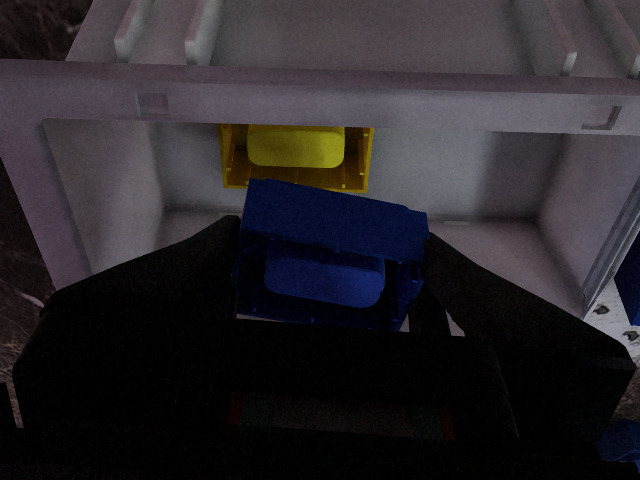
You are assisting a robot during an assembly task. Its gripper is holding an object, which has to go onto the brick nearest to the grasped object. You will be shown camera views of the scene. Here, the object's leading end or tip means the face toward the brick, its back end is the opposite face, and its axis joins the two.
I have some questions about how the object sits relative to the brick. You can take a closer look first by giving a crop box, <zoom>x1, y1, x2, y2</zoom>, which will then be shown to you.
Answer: <zoom>170, 40, 520, 390</zoom>
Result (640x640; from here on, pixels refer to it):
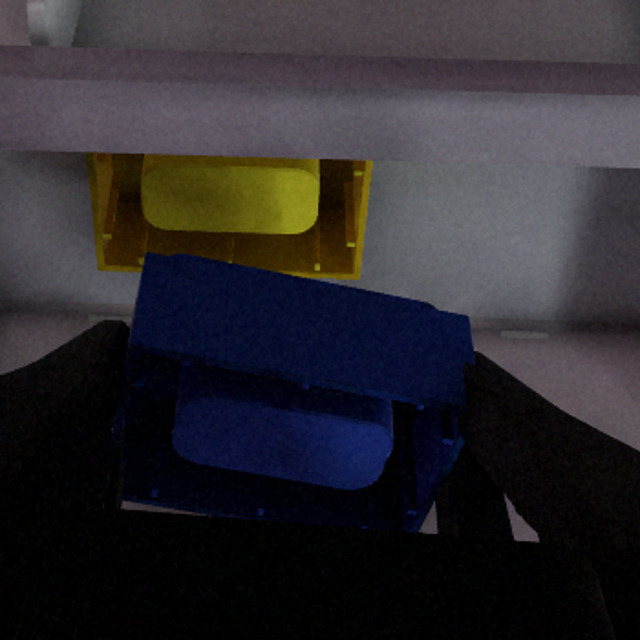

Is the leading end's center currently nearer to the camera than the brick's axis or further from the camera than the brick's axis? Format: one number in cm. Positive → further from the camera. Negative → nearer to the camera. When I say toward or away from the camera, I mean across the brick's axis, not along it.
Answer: -0.06

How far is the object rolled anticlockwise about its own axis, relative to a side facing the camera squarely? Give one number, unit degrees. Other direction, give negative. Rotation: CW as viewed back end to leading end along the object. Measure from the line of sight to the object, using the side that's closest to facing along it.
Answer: -12

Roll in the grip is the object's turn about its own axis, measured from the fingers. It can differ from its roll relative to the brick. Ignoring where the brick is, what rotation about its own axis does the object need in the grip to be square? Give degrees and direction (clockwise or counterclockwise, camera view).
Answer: 8° counterclockwise

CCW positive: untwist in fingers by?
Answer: +8°

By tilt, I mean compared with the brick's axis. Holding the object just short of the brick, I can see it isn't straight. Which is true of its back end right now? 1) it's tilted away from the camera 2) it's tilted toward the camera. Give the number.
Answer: 2

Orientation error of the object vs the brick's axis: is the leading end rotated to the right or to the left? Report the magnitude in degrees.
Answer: right, 1°

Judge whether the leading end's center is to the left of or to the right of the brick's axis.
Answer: right

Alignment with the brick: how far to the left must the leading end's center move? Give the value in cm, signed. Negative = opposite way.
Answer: 1.01

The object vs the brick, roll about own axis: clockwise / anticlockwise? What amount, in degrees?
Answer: clockwise, 11°

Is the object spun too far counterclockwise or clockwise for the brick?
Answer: Clockwise

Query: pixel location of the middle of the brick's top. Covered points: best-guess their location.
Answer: [229, 208]

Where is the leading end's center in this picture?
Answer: [285, 340]

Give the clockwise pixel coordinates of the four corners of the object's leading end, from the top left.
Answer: [164, 247], [445, 304], [392, 422], [136, 375]

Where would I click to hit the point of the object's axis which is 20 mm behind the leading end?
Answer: [282, 435]

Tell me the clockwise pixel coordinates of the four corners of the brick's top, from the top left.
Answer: [80, 127], [377, 137], [360, 281], [96, 272]

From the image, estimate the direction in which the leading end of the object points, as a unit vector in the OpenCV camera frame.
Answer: [0.03, -0.69, 0.72]

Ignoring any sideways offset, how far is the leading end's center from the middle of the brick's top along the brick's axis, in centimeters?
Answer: 3.15 cm

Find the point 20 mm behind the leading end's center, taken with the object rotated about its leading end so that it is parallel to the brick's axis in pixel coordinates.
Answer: [284, 441]

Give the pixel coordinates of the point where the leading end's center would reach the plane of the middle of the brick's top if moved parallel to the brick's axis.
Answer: [287, 208]
